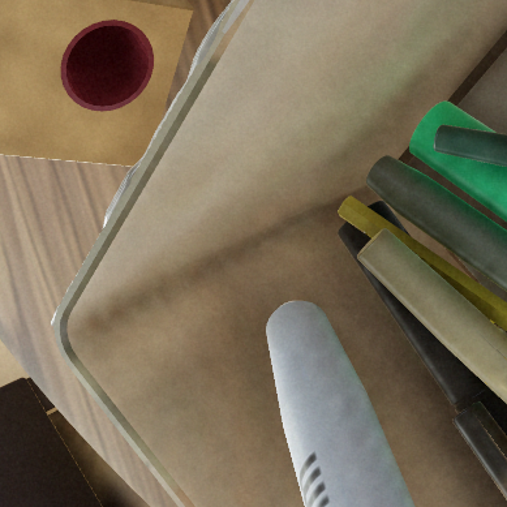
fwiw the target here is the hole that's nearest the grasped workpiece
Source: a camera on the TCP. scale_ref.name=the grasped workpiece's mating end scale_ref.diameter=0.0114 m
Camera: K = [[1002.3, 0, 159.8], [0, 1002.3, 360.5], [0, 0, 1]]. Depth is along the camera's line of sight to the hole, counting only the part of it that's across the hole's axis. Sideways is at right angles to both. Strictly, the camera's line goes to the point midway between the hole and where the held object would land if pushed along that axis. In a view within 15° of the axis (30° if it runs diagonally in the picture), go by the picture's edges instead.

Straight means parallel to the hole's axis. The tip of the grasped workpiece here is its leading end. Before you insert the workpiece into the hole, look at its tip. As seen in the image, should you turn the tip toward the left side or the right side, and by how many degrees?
The left side, 8 degrees
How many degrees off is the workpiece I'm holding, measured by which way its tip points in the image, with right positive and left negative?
8°
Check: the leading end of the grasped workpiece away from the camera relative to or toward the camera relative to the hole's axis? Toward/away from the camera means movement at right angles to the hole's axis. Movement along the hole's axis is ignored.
Away
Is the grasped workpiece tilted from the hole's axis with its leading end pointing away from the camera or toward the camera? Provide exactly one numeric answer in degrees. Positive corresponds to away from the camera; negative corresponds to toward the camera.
11
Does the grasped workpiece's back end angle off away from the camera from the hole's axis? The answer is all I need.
No
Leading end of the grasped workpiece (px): (292, 314)
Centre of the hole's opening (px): (107, 67)
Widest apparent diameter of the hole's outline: 86 px
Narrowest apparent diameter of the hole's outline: 76 px
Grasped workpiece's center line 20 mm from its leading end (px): (323, 403)
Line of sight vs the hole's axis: 30 deg
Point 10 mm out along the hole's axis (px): (122, 91)
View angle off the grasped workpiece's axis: 36 deg
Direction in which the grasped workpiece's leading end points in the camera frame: [-0.09, -0.60, 0.80]
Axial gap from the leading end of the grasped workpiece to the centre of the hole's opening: 75.4 mm
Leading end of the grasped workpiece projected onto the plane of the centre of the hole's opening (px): (138, 74)
